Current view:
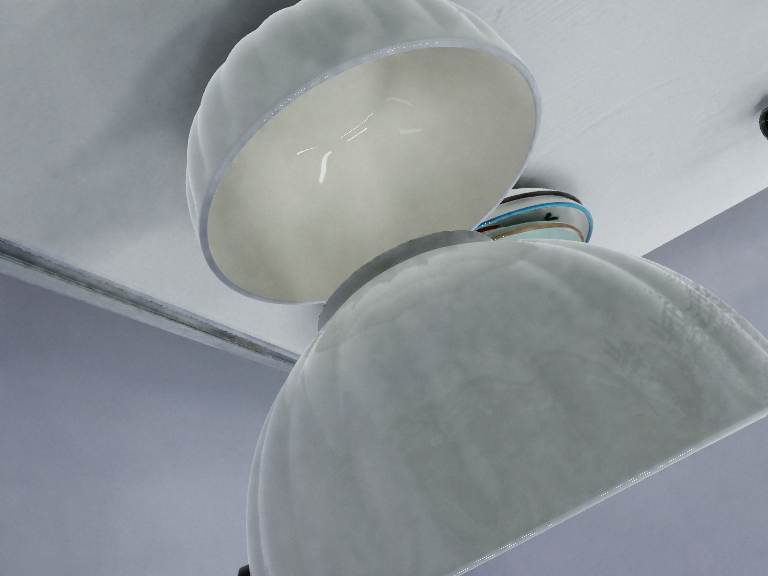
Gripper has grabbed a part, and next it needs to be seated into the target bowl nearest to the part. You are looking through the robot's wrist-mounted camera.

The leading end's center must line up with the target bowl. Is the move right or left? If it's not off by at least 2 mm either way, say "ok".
right
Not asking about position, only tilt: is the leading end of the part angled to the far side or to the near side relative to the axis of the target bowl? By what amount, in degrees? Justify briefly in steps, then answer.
If it were straight, the part would be seen about 67° from end-on
It's seen about 64° from end-on
Its rear end leans 67 - 64 = 3° to the near side, so its leading end points to the far side
Final answer: far side, 3°
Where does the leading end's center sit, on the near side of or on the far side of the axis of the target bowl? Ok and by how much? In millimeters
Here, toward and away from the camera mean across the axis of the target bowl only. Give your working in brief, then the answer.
Leading end at (409, 295), target bowl at (382, 202)
Gap along the axis ≈ 40.2 mm
Pushed straight in, it lands at (354, 190)
Its miss has a component of 24.2 px to the near side
Scale that way ≈ 1.77 px/mm
Offset = 24.2 / 1.77 = 13.7 mm
Final answer: near side, 13.7 mm
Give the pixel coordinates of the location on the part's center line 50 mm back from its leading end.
(499, 465)
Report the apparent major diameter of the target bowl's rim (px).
360 px
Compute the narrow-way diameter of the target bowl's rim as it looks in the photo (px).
205 px
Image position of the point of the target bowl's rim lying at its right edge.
(537, 118)
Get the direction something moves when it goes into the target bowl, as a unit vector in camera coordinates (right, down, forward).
[-0.41, -0.81, 0.42]
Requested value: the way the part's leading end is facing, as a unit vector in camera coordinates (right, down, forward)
[-0.39, -0.79, 0.48]
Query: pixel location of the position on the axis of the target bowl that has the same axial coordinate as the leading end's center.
(436, 301)
